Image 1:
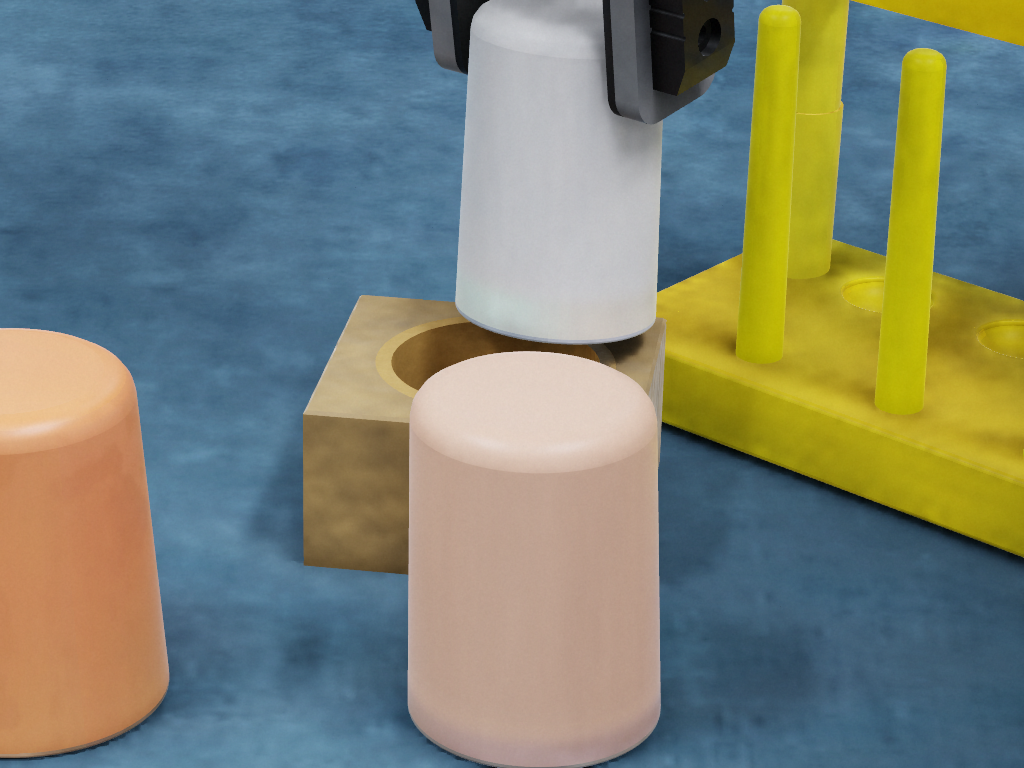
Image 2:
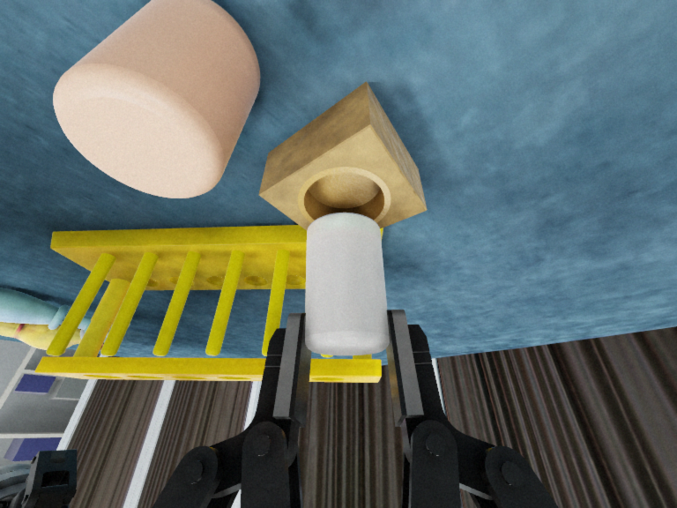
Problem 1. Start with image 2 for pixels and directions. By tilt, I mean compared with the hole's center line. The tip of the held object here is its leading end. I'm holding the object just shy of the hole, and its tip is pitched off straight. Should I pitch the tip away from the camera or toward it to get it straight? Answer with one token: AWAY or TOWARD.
AWAY
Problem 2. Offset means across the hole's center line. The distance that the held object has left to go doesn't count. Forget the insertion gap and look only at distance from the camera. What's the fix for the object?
Move it toward the camera.
